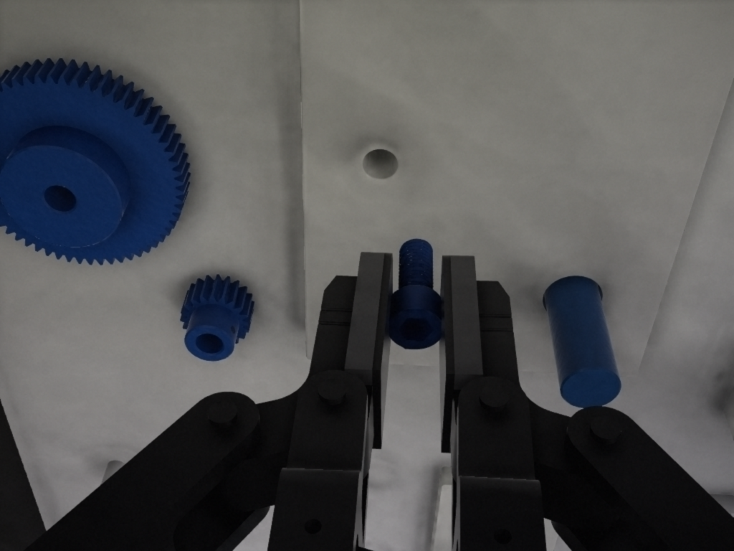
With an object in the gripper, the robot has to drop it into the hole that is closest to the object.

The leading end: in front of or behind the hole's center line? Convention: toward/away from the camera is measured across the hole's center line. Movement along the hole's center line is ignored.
Behind
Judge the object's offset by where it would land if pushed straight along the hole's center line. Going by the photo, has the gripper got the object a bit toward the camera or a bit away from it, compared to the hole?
A bit away from the camera, 2.2 mm.
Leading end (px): (416, 251)
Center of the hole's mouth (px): (380, 164)
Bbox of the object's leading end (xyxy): [399, 237, 433, 264]
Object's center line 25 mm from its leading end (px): (415, 325)
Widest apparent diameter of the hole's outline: 35 px
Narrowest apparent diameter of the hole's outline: 29 px
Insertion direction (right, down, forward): [0.05, -0.64, 0.77]
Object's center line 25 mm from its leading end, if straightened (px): (415, 324)
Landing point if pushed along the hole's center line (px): (416, 173)
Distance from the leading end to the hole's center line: 9.8 mm
